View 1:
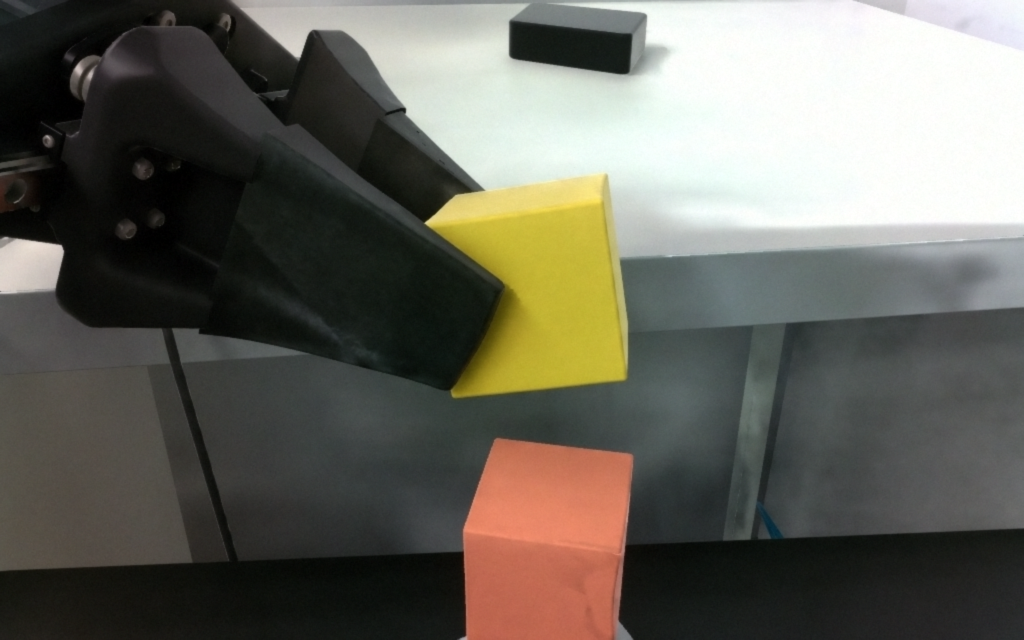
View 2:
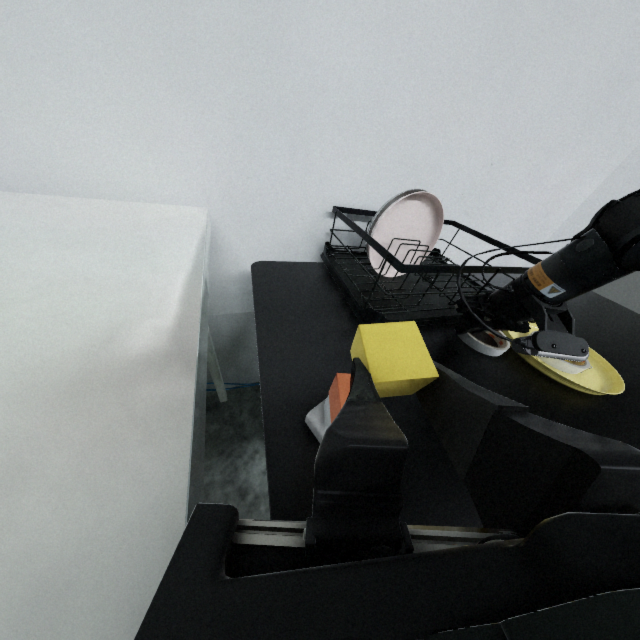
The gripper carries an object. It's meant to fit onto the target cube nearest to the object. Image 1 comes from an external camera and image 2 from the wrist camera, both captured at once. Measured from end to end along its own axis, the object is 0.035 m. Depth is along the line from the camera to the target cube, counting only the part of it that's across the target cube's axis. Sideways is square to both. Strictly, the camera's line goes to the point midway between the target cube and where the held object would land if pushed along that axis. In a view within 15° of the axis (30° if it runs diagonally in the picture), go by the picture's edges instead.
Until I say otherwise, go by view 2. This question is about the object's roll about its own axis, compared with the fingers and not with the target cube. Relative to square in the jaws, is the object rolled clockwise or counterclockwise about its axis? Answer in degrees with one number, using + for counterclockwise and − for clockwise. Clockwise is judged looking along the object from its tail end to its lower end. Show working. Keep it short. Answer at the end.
Across its lower end, its midline runs from [372, 348] to [386, 397]
Square in the fingers, that would run from [375, 348] to [382, 397]
So it's rolled about 7° counterclockwise
Answer: +7
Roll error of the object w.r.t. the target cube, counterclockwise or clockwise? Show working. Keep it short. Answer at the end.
Across its lower end, its midline runs from [372, 348] to [386, 397]
Matched to the target cube, that would run from [374, 348] to [384, 397]
So it's rolled about 4° counterclockwise
Answer: Counterclockwise
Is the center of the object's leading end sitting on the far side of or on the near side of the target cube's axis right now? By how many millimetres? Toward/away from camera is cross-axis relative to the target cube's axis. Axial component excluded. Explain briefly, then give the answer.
View 2: lower end at [379, 371], target cube at [359, 392]
View 1: lower end at [546, 360], target cube at [553, 488]
Let g be the gap along the axis, d the offset away from view 2's camera, and s the offset to the right in view 2
s ≈ 3.0 mm
In view 2 it looks 19.5 mm out along the axis: 0.55 g + 0.83 d - 0.01 s = 19.5
In view 1 it looks 26.3 mm out along the axis: 0.77 g - 0.47 d - 0.43 s = 26.3
Solving: g = 35.7 mm, d = -0.2 mm
Answer: Near side, 0.2 mm
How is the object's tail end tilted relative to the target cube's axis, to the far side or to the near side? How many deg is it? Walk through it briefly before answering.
If it were straight, the object would be seen about 41° from end-on
It's seen about 26° from end-on
Its tail end leans 41 - 26 = 15° to the near side, so its lower end points to the far side
Answer: Near side, 15°
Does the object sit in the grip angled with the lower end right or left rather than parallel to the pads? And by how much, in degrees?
0°
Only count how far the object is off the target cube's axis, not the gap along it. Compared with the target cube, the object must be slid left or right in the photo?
Left
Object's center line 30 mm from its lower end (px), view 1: [524, 220]
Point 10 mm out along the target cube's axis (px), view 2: [363, 386]
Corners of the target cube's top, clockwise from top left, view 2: [336, 372], [374, 374], [385, 415], [341, 414]
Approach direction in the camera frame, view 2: [-0.17, 0.72, 0.67]
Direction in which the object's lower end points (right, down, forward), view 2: [0.00, 0.57, 0.82]
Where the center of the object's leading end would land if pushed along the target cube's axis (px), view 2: [362, 395]
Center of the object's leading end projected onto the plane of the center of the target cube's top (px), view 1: [542, 493]
